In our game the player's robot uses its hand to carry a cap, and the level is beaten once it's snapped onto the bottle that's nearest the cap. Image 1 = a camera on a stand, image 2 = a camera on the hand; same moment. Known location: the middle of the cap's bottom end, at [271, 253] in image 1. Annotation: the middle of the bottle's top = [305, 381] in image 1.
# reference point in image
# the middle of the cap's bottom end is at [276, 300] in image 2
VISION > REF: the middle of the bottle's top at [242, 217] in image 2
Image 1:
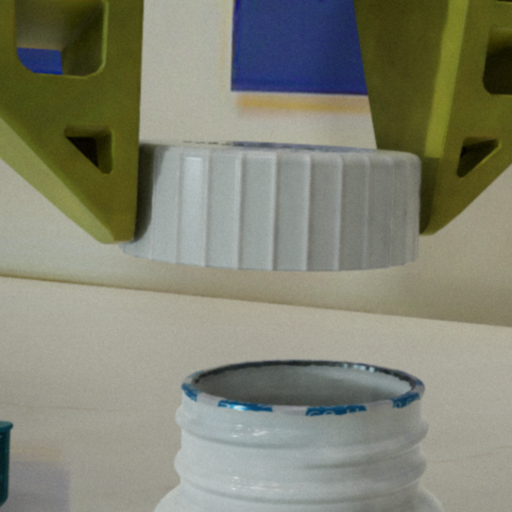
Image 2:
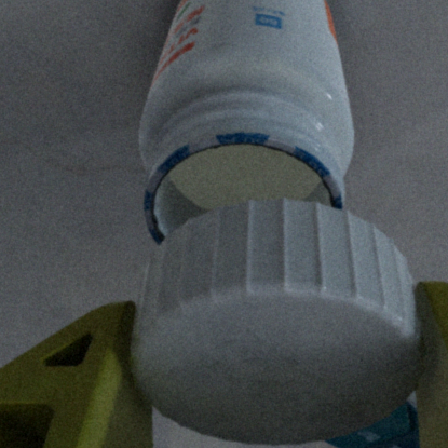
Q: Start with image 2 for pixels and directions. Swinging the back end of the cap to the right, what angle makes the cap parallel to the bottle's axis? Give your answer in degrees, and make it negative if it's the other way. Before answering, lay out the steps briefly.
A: Leading end at [276, 300]
10 mm back along its center line: [277, 353]
If it were straight, that would be at [278, 354]
The difference has a component of 0.7 px to the left
At about 6.94 px/mm, that's 0.7 / 6.94 = 0.1 mm
Its back end leans asin(0.1 / 10) = 1° that way, so its leading end points to the right
Final answer: +1
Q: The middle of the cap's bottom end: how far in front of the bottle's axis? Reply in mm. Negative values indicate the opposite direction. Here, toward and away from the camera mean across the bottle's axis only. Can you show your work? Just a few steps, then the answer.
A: Image 2: leading end at [276, 300], bottle at [242, 217]
Image 1: leading end at [271, 253], bottle at [305, 381]
Let g be the gap along the axis, d the offset away from image 2's camera, and s the offset to the right in image 2
s ≈ 5.7 mm
In image 2 it looks 12.4 mm out along the axis: 0.69 g + 0.72 d - 0.03 s = 12.4
In image 1 it looks 18.3 mm out along the axis: 0.98 g + 0.2 d - 0.05 s = 18.3
Solving: g = 19.1 mm, d = -0.9 mm
Final answer: +0.9
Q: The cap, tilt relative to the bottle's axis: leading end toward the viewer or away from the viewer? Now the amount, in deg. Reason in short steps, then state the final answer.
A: Leading end at [276, 300]
10 mm back along its center line: [277, 353]
If it were straight, that would be at [278, 354]
The difference has a component of 0.4 px toward the viewer
At about 3.83 px/mm, that's 0.4 / 3.83 = 0.1 mm
Its back end leans asin(0.1 / 10) = 1° that way, so its leading end points away from the viewer
Final answer: away, 1 degree
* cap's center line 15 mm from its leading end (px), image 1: [275, 148]
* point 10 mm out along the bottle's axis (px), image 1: [306, 313]
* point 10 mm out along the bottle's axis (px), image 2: [241, 259]
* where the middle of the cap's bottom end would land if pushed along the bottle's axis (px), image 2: [274, 214]
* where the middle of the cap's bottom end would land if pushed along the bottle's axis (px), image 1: [268, 383]
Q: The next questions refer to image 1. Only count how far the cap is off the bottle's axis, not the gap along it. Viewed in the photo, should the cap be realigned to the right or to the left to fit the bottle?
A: Right
